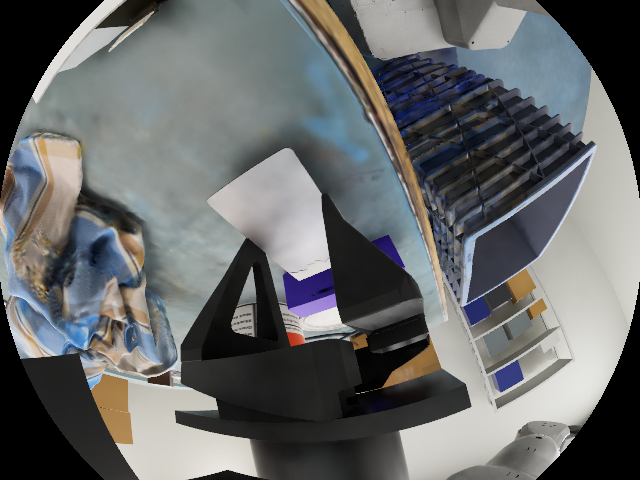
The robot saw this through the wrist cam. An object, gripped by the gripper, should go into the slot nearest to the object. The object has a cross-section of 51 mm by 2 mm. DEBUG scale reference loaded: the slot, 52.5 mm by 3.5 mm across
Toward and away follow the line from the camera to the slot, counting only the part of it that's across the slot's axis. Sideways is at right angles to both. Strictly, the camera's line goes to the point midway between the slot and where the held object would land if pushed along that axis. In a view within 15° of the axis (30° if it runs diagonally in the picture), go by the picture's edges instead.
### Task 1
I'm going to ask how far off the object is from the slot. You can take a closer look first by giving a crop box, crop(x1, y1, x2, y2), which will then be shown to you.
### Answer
crop(190, 140, 400, 350)
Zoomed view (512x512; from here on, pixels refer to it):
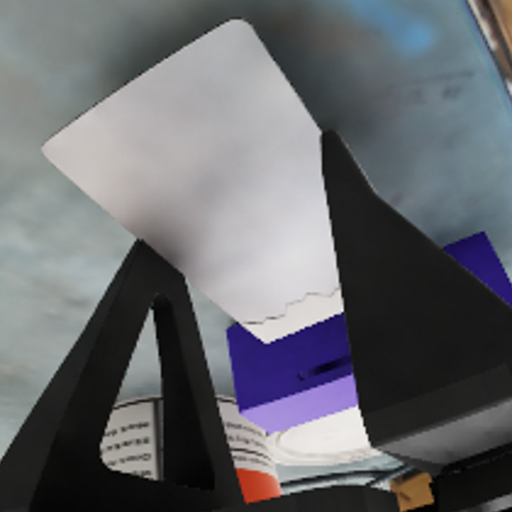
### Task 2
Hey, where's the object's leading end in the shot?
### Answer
(336, 312)
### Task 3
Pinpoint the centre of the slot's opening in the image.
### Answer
(364, 353)
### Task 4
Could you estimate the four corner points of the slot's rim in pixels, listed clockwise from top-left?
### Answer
(295, 373), (432, 323), (436, 331), (297, 381)
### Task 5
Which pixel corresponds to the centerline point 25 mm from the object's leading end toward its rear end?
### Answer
(297, 270)
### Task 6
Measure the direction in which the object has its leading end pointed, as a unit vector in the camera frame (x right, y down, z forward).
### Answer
[0.44, 0.54, 0.71]
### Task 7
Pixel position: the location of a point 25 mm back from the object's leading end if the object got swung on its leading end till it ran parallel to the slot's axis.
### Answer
(309, 269)
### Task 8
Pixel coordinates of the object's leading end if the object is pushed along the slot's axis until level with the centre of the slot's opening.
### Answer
(363, 355)
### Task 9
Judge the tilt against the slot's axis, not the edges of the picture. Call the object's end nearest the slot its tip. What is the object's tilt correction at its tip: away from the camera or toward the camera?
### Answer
The tip needs 5.4° away from the camera.
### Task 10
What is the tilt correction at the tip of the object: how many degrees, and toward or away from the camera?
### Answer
5.4° away from the camera
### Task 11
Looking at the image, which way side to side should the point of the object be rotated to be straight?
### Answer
Left
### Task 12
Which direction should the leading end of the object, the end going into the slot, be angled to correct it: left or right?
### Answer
left
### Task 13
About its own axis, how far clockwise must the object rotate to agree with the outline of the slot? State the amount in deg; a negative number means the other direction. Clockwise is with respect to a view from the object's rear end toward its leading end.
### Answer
-1.9
